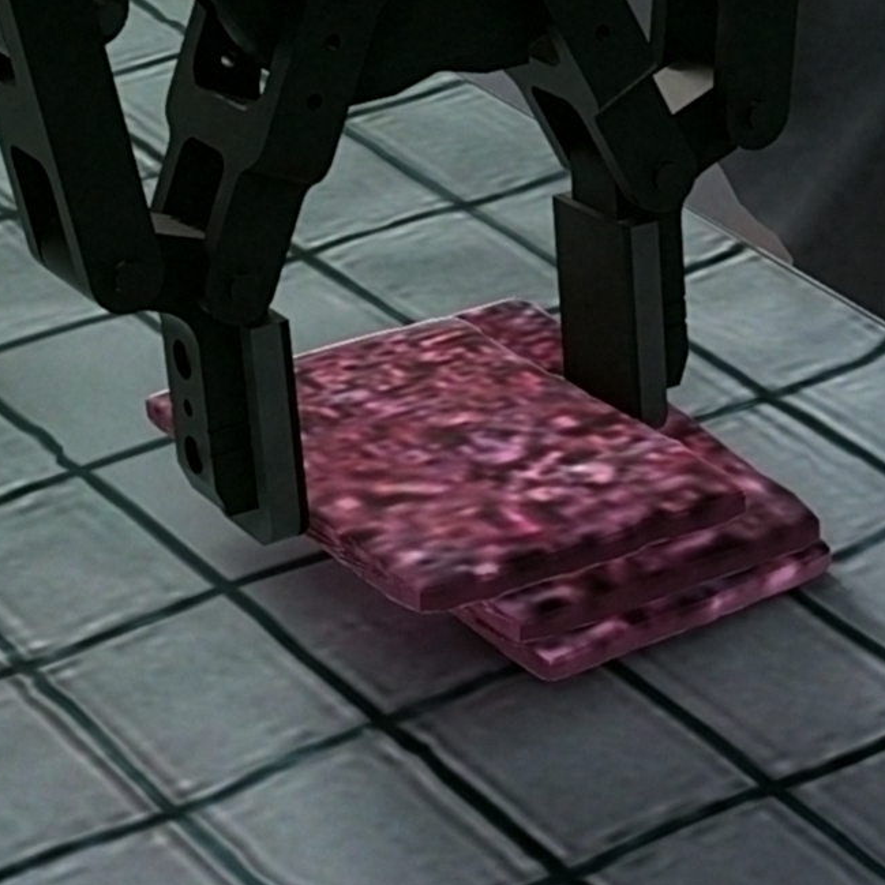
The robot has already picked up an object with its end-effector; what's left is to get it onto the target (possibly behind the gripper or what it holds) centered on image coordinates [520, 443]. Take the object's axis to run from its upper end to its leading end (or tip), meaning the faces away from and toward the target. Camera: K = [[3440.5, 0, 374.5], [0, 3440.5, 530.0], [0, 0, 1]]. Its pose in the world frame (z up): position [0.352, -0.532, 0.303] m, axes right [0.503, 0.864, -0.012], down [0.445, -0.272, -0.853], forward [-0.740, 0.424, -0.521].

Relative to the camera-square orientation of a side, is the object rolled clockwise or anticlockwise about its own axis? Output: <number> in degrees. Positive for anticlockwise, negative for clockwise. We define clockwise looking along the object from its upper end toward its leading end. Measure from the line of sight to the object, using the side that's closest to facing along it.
27
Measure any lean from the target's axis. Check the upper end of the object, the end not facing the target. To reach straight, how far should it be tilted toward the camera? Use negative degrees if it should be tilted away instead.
7°
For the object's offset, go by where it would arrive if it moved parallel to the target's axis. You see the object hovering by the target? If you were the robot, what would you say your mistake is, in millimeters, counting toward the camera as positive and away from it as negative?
+20.9 mm
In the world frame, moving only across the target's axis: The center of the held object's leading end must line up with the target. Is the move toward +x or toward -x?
-x
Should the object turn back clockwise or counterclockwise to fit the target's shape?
counterclockwise
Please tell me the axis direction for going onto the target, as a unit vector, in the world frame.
[0.00, 0.00, -1.00]
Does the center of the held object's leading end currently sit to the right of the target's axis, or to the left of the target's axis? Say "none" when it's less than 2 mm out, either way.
Left
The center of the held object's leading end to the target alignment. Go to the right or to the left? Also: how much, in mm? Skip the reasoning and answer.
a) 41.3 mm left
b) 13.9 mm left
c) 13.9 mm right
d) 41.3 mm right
c
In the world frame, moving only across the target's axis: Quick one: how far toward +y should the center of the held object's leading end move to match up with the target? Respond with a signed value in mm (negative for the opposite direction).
22.9
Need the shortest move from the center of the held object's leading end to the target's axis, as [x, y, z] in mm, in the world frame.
[-10.4, 22.9, 0.0]
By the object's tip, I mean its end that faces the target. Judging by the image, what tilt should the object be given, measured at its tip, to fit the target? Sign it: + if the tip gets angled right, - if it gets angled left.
-4°
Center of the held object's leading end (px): [435, 467]
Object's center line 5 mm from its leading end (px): [433, 439]
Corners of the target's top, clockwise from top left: [229, 375], [524, 290], [833, 517], [514, 624]
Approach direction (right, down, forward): [0.01, 0.85, 0.52]
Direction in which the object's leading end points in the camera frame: [0.09, 0.91, 0.42]
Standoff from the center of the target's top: 7.5 mm
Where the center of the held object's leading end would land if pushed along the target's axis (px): [435, 507]
